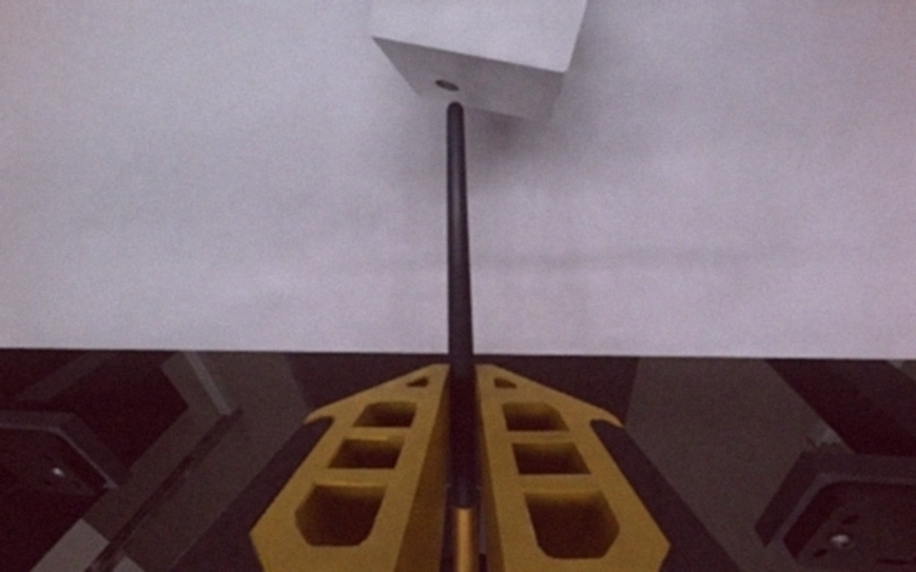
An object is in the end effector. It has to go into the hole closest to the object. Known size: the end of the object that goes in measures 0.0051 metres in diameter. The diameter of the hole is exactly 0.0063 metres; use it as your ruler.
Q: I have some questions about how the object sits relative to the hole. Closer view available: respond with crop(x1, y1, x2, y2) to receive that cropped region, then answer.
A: crop(350, 50, 500, 200)
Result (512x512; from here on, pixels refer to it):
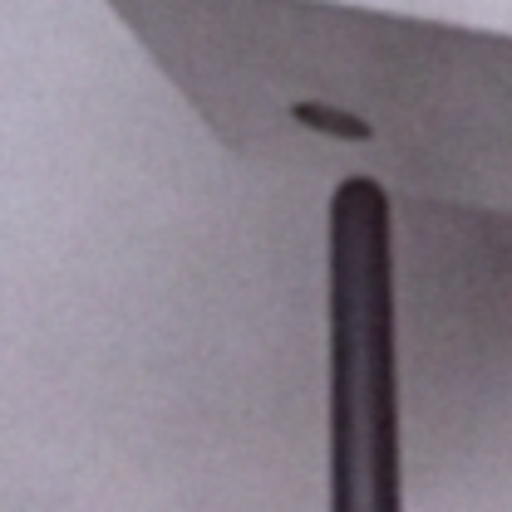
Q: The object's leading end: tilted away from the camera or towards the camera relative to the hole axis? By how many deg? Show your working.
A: If it were straight, the object would be seen about 75° from end-on
It's seen about 68° from end-on
Its tail end leans 75 - 68 = 7° towards the camera, so its leading end points away from the camera
Final answer: Away, 7°
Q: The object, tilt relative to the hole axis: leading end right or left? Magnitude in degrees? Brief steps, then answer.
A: Leading end at (358, 179)
10 mm back along its center line: (361, 319)
If it were straight, that would be at (326, 319)
The difference has a component of 34.1 px right
At about 13.44 px/mm, that's 34.1 / 13.44 = 2.5 mm
Its tail end leans asin(2.5 / 10) = 14° that way, so its leading end points left
Final answer: Left, 14°
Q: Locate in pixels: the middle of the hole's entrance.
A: (332, 122)
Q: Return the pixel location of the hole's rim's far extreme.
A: (329, 136)
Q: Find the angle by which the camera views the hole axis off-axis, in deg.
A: 73°
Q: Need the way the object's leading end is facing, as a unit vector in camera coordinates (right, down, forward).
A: [-0.03, -0.99, -0.11]
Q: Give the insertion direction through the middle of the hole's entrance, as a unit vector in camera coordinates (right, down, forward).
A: [0.24, -0.95, -0.22]
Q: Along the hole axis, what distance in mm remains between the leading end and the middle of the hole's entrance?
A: 3.2 mm
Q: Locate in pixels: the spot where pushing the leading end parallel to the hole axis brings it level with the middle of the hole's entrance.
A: (368, 132)
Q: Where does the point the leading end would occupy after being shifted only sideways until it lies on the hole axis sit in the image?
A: (321, 168)
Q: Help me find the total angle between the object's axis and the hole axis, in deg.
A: 17°
